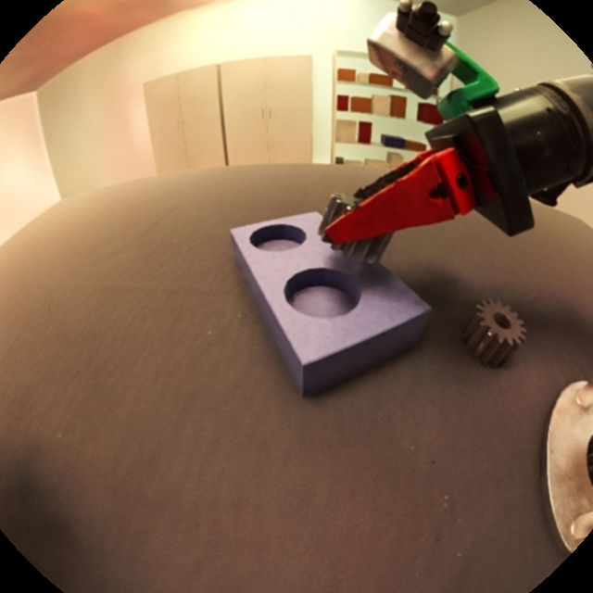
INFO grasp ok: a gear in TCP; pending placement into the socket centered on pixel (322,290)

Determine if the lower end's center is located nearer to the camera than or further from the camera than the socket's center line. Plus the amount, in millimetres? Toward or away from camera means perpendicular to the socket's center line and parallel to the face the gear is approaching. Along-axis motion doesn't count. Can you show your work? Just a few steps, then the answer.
Lower end at (349, 243), socket at (322, 290)
Gap along the axis ≈ 16.1 mm
Pushed straight in, it lands at (346, 265)
Its miss has a component of 27.1 px further from the camera
Scale that way ≈ 0.99 px/mm
Offset = 27.1 / 0.99 = 27.4 mm
So: Further, 27.4 mm
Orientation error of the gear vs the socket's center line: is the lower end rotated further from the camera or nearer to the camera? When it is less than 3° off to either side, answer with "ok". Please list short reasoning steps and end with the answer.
Lower end at (349, 243)
10 mm back along its center line: (355, 229)
If it were straight, that would be at (350, 229)
The difference has a component of 0.8 px further from the camera
At about 0.74 px/mm, that's 0.8 / 0.74 = 1.1 mm
Its tail end leans asin(1.1 / 10) = 6° that way, so its lower end points nearer to the camera
So: Nearer
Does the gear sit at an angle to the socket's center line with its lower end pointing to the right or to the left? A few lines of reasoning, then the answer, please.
Lower end at (349, 243)
10 mm back along its center line: (355, 229)
If it were straight, that would be at (350, 229)
The difference has a component of 5.1 px to the right
At about 1.68 px/mm, that's 5.1 / 1.68 = 3.0 mm
Its tail end leans asin(3.0 / 10) = 17° that way, so its lower end points to the left
So: Left
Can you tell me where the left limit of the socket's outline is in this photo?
(284, 286)
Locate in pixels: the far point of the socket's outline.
(326, 268)
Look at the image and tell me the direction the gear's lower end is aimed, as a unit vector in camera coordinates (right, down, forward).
[-0.31, 0.75, 0.58]
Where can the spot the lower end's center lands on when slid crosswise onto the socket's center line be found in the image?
(324, 266)
